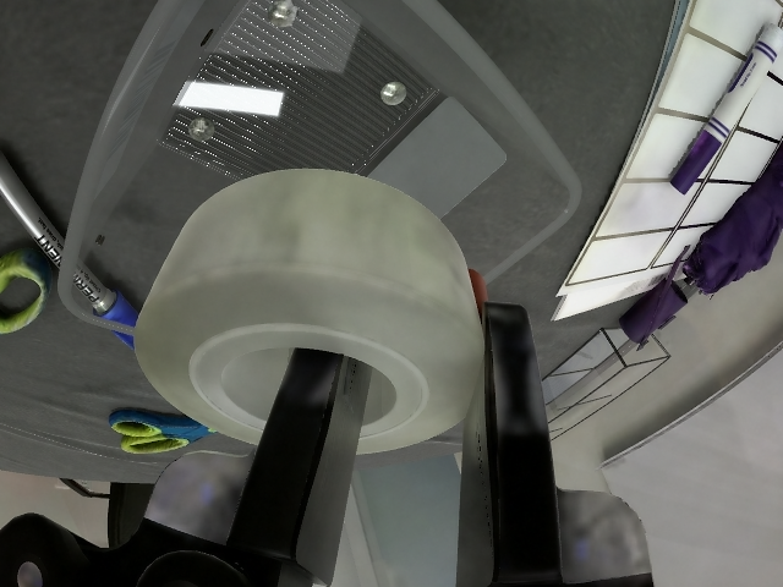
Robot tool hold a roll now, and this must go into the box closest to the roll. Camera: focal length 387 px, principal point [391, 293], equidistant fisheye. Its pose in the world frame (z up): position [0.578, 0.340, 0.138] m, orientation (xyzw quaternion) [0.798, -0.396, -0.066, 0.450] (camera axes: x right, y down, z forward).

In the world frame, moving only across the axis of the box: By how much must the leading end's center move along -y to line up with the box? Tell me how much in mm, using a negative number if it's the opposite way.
+4

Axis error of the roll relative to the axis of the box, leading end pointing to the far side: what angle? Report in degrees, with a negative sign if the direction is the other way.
+6

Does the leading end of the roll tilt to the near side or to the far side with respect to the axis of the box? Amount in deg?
Far side, 6°

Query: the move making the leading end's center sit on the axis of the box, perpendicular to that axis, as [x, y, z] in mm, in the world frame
[-2.7, -4.0, 0.0]

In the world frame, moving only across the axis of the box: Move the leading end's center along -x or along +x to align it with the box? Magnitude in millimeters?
-x, 3 mm

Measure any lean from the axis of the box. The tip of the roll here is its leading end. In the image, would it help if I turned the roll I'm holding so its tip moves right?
No

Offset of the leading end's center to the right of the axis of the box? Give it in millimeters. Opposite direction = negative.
-1

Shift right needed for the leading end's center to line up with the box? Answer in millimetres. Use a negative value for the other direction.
+1

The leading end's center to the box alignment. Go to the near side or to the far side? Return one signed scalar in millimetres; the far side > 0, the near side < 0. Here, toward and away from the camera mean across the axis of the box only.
+5

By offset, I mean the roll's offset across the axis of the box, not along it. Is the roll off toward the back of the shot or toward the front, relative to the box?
Toward the front

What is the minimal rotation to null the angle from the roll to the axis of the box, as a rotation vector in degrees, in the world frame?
[13, 5, 0]

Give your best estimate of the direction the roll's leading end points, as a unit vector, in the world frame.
[0.09, -0.23, -0.97]

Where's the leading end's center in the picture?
[324, 299]

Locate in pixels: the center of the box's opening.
[320, 247]

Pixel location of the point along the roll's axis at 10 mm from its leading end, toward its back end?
[319, 346]

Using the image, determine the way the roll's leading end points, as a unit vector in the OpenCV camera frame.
[-0.03, -0.73, 0.68]

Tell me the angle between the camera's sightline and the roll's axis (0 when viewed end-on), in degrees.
48°

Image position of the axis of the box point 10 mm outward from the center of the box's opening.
[326, 283]

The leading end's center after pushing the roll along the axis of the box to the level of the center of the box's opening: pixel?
[312, 232]
